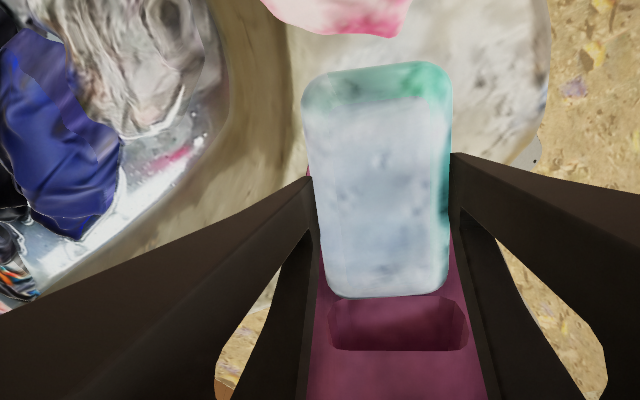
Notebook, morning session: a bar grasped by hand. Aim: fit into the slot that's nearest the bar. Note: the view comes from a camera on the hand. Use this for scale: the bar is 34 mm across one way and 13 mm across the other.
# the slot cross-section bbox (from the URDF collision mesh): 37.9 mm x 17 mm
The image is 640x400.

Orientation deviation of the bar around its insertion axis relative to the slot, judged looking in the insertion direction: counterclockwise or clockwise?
counterclockwise
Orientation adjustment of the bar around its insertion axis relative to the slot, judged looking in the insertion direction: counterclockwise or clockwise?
clockwise
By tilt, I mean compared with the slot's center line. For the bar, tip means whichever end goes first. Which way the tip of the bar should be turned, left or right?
It should be turned to the left.
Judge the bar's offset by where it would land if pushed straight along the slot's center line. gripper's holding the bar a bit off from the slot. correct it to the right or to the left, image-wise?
to the right
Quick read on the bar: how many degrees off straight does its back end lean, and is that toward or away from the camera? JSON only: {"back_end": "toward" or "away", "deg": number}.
{"back_end": "away", "deg": 12.3}
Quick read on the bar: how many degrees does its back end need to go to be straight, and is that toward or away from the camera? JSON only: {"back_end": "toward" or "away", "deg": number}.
{"back_end": "toward", "deg": 12.3}
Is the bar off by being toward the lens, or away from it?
Away from the lens, 9.6 mm.
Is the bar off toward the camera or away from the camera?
away from the camera
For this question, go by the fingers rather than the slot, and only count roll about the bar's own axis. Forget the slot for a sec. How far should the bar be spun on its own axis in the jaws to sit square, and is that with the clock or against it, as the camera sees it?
5.3 degrees with the clock
